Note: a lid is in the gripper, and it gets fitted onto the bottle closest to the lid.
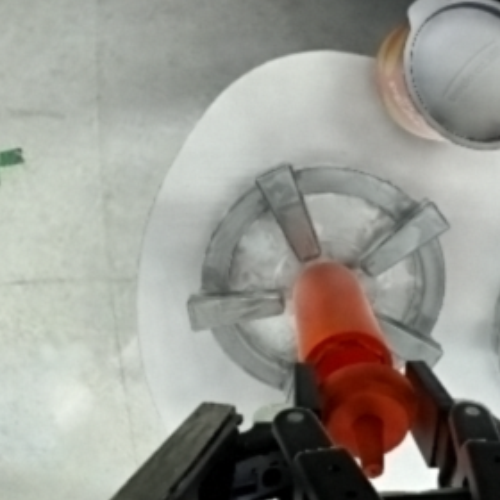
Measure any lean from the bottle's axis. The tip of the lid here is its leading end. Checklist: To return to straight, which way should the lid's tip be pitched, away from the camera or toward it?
The tip should be pitched 2.8° away from the camera.

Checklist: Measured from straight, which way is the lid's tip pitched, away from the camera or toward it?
The tip is pitched 2.8° toward the camera.

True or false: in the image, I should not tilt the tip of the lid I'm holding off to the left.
False

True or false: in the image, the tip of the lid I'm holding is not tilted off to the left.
True

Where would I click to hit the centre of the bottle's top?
(349, 378)

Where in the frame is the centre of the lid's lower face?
(363, 405)

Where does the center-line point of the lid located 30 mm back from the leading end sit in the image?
(376, 468)

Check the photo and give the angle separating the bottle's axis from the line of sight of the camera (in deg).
32.3°

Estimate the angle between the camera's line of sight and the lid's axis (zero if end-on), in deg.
38.6°

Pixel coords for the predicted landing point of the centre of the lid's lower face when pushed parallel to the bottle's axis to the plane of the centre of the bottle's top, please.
(355, 377)
